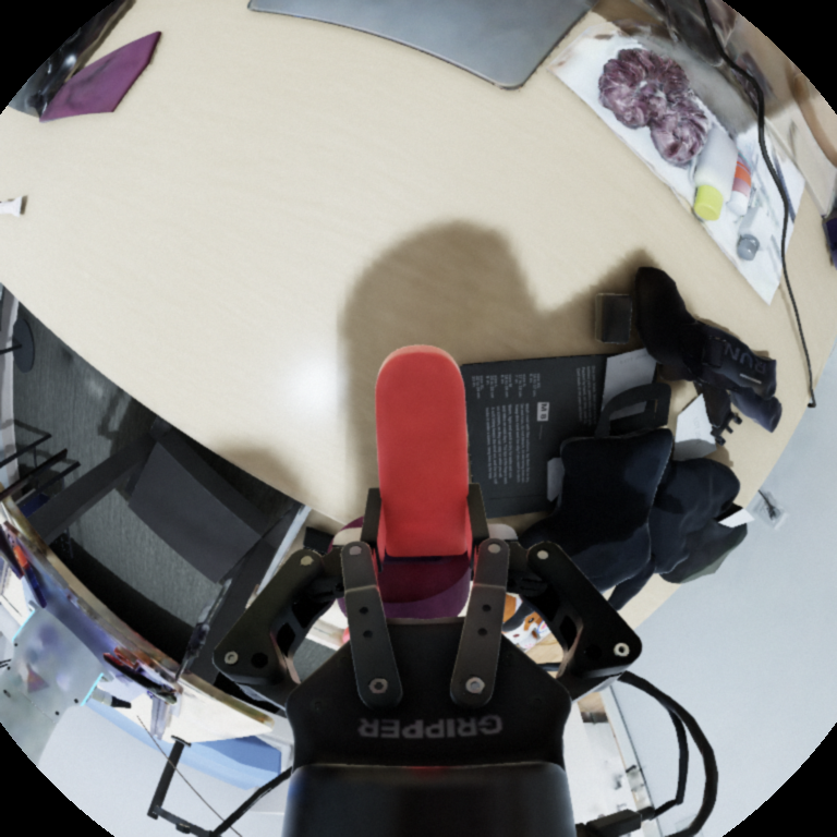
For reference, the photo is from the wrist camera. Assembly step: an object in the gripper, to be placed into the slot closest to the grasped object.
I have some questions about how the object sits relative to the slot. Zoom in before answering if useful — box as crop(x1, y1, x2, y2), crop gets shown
crop(190, 320, 550, 680)
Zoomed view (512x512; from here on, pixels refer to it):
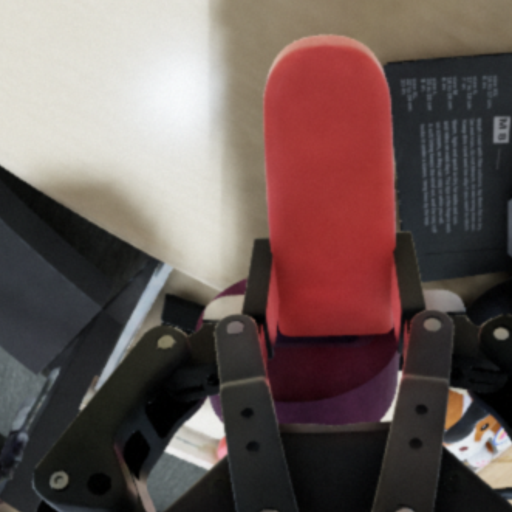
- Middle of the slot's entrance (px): (297, 323)
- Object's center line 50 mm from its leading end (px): (332, 213)
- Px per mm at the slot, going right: 2.6
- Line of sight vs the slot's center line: 50°
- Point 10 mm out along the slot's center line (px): (296, 303)
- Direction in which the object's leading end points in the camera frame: [0.03, 0.88, 0.47]
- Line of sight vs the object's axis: 41°
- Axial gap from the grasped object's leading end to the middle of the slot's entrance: 2 mm
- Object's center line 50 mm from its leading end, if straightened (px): (332, 201)
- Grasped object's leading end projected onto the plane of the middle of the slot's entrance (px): (335, 322)

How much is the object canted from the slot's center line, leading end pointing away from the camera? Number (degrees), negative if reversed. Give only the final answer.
+8

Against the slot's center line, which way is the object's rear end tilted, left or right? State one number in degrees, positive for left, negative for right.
+1

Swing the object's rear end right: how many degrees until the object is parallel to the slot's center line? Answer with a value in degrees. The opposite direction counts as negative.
+1
